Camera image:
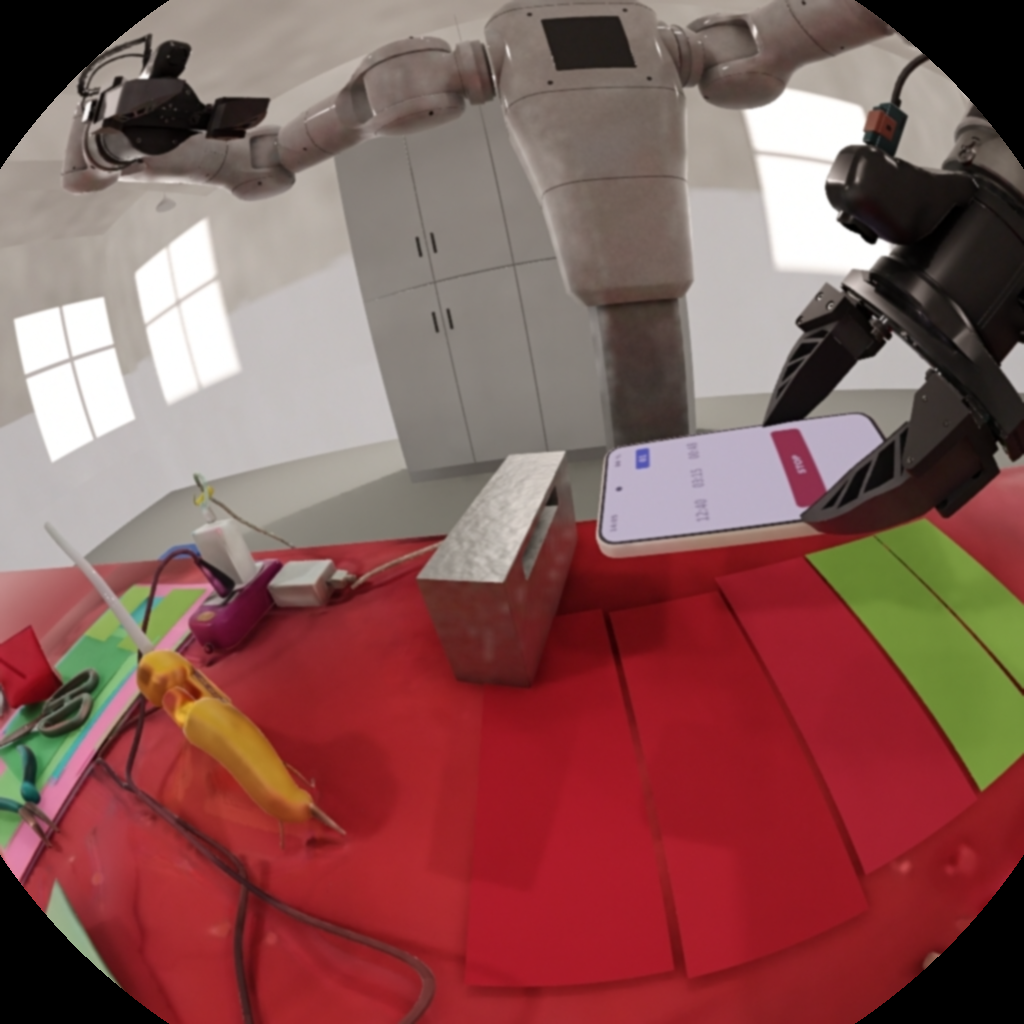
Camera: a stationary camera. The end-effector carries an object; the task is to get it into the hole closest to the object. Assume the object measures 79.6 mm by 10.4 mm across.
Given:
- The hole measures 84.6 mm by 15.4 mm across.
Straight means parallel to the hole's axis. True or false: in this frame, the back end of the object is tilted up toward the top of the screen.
True
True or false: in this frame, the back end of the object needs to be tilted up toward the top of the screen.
False
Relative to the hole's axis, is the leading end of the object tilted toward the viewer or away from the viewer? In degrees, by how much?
away, 6°
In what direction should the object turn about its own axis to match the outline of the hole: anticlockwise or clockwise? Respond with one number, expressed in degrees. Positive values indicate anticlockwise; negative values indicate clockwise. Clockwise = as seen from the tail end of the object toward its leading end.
-16
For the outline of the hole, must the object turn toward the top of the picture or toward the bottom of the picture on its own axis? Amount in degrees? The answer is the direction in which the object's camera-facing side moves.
up, 16°
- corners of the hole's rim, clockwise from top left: [555, 483], [558, 504], [526, 583], [521, 558]
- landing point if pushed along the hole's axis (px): [539, 500]
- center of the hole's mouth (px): [542, 527]
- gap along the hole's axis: 35.6 mm
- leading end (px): [601, 498]
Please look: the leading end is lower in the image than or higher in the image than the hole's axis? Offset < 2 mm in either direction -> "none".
higher
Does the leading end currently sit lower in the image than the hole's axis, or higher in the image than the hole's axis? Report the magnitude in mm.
higher, 15.1 mm
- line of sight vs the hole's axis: 74°
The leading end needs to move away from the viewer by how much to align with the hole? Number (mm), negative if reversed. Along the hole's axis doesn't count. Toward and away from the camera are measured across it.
6.2
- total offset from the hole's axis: 16.3 mm
